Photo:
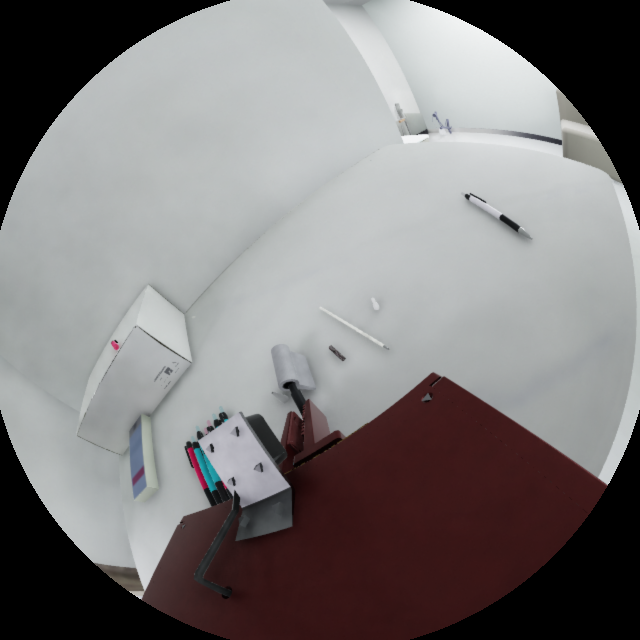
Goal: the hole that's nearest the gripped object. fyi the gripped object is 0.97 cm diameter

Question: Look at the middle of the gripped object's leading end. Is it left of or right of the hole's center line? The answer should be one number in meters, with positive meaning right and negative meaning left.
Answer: 0.002
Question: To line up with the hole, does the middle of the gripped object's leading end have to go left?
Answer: Yes
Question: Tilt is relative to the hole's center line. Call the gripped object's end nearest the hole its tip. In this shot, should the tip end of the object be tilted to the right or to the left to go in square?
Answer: It should be tilted to the right.
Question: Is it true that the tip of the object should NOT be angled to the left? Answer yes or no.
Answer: yes
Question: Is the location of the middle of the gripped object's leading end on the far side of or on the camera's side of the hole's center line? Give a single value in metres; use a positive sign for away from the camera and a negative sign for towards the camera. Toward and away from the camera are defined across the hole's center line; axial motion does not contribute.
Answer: 0.000
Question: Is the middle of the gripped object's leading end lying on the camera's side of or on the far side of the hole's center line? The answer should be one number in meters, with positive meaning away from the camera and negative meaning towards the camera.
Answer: 0.000
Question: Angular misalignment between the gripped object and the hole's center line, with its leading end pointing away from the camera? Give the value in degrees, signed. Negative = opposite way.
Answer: 1
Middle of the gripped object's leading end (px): (291,385)
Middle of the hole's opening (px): (289,385)
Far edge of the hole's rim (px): (289,388)
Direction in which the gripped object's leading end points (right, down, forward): [-0.47, -0.57, 0.67]
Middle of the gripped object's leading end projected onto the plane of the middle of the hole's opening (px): (291,384)
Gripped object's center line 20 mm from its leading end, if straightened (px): (297,404)
